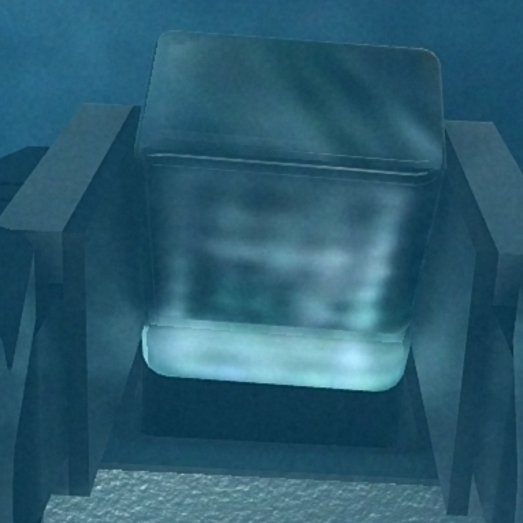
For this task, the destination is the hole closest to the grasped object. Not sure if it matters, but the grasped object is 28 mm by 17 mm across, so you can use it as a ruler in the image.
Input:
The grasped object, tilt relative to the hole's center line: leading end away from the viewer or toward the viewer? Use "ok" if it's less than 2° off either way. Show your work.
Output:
If it were straight, the grasped object would be seen about 64° from end-on
It's seen about 35° from end-on
Its back end leans 64 - 35 = 29° toward the viewer, so its leading end points away from the viewer
Answer: away

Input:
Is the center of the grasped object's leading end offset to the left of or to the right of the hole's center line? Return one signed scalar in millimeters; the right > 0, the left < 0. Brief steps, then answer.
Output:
Leading end at (275, 329), hole at (274, 393)
Gap along the axis ≈ 10.5 mm
Pushed straight in, it lands at (270, 411)
Its miss has a component of 2.7 px to the left
Scale that way ≈ 8.59 px/mm
Offset = 2.7 / 8.59 = 0.3 mm
Answer: -0.3

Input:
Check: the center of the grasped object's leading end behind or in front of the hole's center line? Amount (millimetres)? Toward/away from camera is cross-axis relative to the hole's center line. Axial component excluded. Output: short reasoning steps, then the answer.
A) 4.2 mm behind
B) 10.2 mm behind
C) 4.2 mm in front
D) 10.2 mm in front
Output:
Leading end at (275, 329), hole at (274, 393)
Gap along the axis ≈ 10.5 mm
Pushed straight in, it lands at (270, 411)
Its miss has a component of 18.5 px toward the viewer
Scale that way ≈ 4.36 px/mm
Offset = 18.5 / 4.36 = 4.2 mm
Answer: C
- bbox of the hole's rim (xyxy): [125, 344, 421, 449]
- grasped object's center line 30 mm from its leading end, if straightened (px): (292, 65)
